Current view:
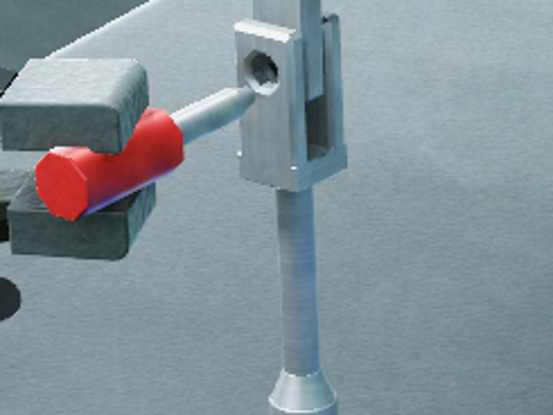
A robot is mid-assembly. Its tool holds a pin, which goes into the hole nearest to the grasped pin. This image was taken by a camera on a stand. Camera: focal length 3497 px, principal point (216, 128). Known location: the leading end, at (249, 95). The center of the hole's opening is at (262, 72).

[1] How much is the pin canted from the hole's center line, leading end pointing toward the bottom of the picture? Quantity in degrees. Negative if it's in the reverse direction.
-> -1
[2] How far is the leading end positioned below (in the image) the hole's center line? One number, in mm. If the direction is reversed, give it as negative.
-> 2.5
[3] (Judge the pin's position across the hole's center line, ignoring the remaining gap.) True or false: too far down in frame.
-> True
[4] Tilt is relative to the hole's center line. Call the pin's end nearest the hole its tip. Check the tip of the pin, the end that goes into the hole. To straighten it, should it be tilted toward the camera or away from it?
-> Toward the camera
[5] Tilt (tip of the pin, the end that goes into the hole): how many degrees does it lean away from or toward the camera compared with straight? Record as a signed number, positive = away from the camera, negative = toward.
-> 2°
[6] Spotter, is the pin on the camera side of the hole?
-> Yes
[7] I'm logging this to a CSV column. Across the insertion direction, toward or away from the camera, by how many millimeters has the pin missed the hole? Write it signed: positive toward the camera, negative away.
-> 4.3
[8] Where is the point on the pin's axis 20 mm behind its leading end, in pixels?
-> (166, 135)
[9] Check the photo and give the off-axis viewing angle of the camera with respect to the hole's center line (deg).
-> 45°
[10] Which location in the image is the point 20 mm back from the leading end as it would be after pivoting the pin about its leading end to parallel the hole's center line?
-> (161, 135)
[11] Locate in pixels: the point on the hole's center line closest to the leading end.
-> (225, 88)
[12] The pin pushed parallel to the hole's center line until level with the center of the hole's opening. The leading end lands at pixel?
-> (286, 78)
